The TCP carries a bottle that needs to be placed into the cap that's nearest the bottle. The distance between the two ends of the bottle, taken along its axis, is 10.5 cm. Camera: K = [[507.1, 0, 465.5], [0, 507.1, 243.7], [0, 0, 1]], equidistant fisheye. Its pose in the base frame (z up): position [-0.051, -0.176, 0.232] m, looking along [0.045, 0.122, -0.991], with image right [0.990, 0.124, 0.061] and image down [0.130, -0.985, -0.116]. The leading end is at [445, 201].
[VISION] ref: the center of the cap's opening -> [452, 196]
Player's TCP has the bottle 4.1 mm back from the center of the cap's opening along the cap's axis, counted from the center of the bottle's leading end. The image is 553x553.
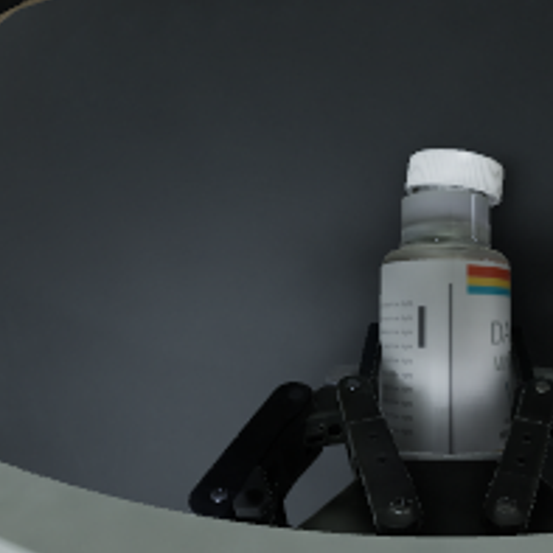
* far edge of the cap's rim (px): [451, 204]
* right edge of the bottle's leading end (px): [488, 202]
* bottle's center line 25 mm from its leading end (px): [445, 263]
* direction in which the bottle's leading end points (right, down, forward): [0.00, -0.99, 0.17]
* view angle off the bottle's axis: 75 degrees
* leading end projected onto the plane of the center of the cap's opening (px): [447, 191]
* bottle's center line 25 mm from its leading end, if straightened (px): [437, 263]
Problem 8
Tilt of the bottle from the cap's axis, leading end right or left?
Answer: left
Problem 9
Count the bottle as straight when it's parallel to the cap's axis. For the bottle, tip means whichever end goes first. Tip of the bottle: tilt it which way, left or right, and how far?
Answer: 7° to the right
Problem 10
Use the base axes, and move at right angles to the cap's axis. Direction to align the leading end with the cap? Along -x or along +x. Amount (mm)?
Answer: 3 mm +x
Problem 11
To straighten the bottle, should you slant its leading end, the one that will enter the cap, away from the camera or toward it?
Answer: toward
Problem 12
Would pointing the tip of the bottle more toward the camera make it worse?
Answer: No
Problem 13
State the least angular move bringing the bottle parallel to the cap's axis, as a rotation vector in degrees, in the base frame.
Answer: [3, 0, -7]
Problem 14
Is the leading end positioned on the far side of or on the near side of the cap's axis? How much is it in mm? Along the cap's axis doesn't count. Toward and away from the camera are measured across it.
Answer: Can't tell exactly from this view: probably between 13 mm to the near side and 10 mm to the far side. A closer look or another angle would help.
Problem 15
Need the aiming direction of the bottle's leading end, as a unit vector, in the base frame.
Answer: [-0.12, 0.99, -0.06]
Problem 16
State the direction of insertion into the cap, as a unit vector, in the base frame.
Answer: [0.00, 1.00, 0.00]
